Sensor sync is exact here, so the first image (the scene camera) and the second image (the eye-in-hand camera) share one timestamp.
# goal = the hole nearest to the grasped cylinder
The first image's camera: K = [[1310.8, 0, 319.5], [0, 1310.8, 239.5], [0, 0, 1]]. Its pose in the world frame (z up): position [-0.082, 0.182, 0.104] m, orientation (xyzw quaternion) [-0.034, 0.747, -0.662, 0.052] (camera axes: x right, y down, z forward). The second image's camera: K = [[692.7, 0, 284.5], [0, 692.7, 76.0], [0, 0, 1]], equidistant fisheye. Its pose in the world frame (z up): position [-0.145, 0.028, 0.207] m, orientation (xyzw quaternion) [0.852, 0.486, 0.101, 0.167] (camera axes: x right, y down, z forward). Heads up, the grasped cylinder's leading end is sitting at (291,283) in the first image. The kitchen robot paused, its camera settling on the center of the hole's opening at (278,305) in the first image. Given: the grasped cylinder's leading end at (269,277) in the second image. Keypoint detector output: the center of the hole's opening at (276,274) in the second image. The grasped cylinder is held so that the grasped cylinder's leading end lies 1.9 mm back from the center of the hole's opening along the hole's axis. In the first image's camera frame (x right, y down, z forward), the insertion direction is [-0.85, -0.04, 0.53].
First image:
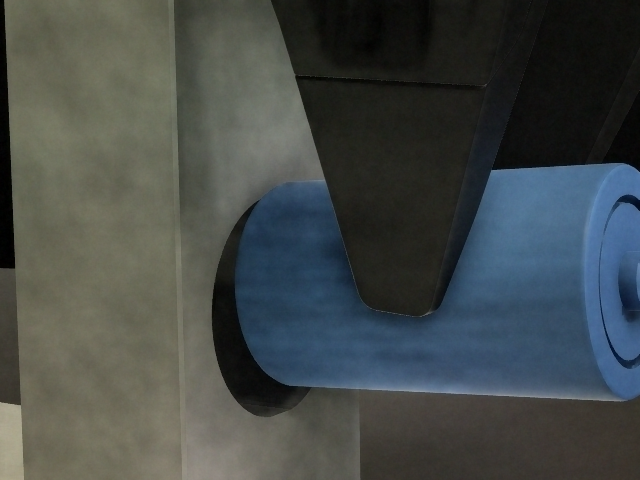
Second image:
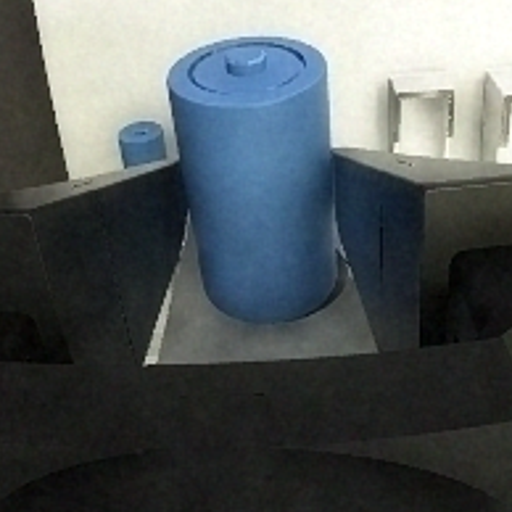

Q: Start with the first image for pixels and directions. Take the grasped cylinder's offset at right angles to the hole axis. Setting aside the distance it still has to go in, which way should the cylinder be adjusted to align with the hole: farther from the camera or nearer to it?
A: Nearer
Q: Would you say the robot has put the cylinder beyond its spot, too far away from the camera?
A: Yes
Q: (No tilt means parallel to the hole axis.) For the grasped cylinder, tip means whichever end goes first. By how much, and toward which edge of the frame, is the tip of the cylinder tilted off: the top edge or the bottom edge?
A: 3.2° toward the bottom edge
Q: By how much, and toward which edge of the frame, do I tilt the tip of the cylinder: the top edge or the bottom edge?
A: 3.2° toward the top edge
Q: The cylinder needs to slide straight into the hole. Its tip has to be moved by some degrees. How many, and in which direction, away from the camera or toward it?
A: 1.9 degrees, toward the camera.
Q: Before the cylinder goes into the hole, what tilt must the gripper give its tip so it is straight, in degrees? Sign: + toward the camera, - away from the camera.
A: +1.9°
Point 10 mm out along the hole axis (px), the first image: (329,309)
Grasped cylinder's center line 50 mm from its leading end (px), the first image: (577,282)
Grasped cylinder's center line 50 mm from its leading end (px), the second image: (250,100)
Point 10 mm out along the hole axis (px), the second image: (272,243)
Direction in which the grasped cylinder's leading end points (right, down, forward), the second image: [0.07, 0.90, 0.44]
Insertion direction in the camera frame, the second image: [0.09, 0.92, 0.38]
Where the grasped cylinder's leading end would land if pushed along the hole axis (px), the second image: (270,283)
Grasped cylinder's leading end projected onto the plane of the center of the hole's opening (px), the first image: (282,282)
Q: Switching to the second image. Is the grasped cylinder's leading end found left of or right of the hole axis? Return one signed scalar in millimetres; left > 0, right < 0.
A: 2
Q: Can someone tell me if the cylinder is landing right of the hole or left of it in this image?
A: It's landing left of it.
